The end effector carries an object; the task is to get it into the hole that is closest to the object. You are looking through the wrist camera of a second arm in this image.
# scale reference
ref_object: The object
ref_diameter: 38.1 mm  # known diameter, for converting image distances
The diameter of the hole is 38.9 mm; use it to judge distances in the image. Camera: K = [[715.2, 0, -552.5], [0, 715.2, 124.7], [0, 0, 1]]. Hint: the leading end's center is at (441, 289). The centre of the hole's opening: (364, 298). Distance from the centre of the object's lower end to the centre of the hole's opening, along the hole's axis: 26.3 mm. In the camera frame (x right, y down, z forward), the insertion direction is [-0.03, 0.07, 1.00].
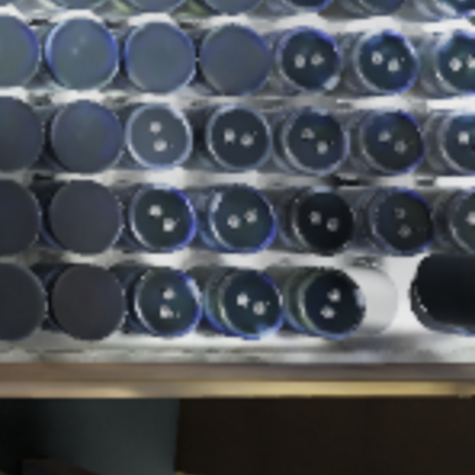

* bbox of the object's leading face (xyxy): [412, 252, 470, 326]
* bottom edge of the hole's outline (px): (364, 334)
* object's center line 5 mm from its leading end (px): (456, 289)
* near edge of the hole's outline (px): (330, 294)
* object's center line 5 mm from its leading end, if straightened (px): (455, 290)
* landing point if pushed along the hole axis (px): (375, 281)
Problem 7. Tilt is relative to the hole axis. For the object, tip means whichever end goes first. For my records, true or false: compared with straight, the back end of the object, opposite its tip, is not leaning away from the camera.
False
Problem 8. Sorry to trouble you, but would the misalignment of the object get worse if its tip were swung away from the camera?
No
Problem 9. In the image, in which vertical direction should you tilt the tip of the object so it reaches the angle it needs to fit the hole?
Up
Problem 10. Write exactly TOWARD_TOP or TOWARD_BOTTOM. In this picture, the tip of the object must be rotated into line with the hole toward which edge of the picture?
TOWARD_TOP
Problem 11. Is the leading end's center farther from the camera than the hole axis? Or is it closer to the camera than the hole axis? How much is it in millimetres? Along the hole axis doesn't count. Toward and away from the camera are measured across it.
farther, 6.0 mm
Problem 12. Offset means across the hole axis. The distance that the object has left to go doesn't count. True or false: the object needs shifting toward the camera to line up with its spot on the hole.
True
